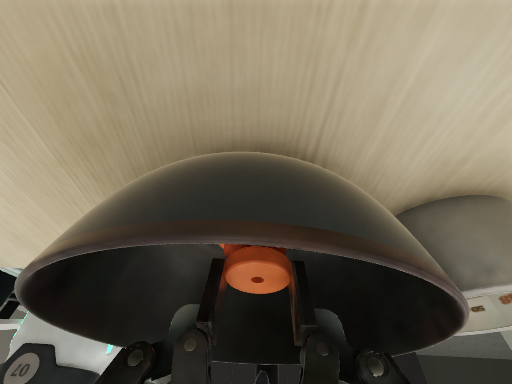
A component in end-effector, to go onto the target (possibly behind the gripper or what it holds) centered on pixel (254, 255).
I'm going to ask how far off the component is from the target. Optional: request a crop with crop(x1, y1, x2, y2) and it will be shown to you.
crop(190, 190, 320, 320)
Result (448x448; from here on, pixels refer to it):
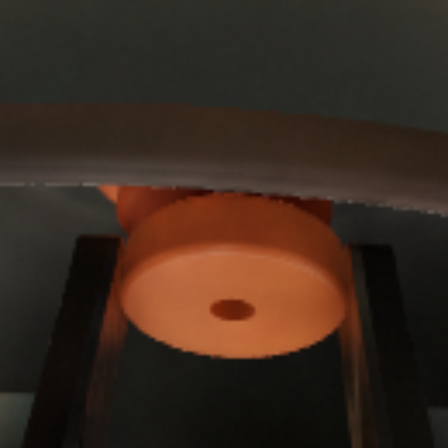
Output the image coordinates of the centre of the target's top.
(222, 225)
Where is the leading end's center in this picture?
(234, 252)
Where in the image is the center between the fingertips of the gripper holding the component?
(234, 260)
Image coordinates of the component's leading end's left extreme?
(126, 247)
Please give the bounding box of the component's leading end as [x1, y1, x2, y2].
[126, 190, 343, 305]
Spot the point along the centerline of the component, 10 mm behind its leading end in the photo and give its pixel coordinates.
(232, 309)
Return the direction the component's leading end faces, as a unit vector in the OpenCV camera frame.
[0.04, -0.67, 0.74]
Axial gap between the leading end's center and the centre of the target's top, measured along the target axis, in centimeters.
0.4 cm
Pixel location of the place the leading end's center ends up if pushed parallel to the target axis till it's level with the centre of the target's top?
(235, 233)
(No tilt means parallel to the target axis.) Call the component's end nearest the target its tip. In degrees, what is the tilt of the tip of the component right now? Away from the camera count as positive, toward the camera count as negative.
+3.9°
